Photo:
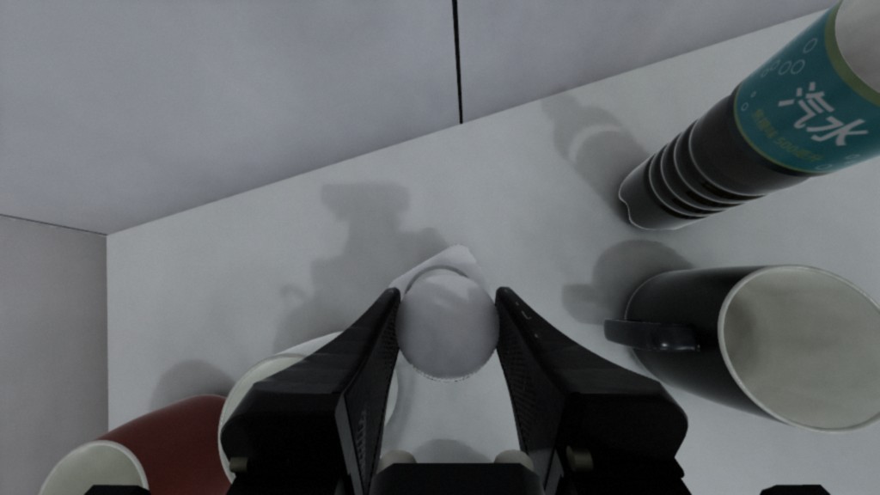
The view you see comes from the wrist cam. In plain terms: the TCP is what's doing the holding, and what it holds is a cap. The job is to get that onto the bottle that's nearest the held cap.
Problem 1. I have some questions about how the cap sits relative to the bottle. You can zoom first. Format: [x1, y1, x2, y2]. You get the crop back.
[300, 220, 560, 480]
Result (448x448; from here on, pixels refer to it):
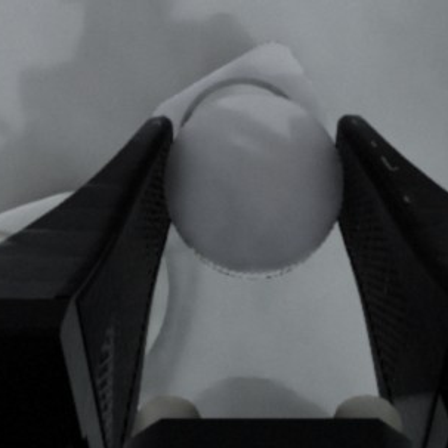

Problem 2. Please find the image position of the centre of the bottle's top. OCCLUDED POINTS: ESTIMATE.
[241, 142]

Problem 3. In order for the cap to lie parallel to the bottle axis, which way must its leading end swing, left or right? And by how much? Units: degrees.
Right, 5.3 deg

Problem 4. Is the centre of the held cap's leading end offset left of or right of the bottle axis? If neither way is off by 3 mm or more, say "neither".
Right

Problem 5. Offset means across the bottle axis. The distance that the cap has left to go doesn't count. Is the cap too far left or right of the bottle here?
right

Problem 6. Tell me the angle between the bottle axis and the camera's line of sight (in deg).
6.2 deg

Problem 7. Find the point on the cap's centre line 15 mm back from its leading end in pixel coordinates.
[253, 175]

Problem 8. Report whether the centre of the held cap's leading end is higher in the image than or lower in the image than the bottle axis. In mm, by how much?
Lower, 12 mm

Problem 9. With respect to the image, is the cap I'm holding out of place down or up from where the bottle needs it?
down

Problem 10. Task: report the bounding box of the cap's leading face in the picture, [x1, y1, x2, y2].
[171, 112, 334, 279]

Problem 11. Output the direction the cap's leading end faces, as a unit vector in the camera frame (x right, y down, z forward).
[0.01, 0.47, 0.88]

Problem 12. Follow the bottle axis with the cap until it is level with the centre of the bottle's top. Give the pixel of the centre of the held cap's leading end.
[255, 186]

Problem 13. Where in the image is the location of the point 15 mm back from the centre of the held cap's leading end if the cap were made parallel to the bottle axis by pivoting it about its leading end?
[247, 195]

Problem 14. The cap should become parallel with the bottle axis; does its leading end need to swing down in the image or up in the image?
Up

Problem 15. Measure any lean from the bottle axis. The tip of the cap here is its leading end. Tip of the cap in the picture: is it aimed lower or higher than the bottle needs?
lower

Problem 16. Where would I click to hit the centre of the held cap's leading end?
[252, 189]

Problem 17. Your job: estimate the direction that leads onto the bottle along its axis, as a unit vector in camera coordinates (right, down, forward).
[0.11, 0.19, 0.98]
